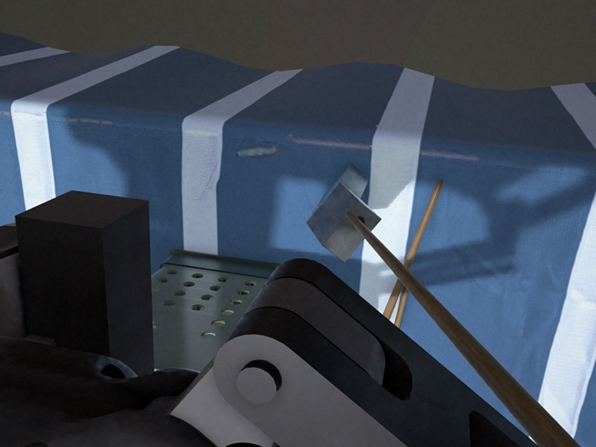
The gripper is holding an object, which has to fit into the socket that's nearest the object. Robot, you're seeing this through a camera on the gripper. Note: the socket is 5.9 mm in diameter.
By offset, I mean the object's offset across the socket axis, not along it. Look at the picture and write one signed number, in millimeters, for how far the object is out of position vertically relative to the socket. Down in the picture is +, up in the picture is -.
-6.2 mm
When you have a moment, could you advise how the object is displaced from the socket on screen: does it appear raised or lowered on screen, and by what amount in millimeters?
Raised, 6.2 mm
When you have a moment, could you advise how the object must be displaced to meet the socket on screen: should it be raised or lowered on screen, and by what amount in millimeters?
Lowered, 6.2 mm
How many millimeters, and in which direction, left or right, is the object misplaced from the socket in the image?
7.4 mm, left
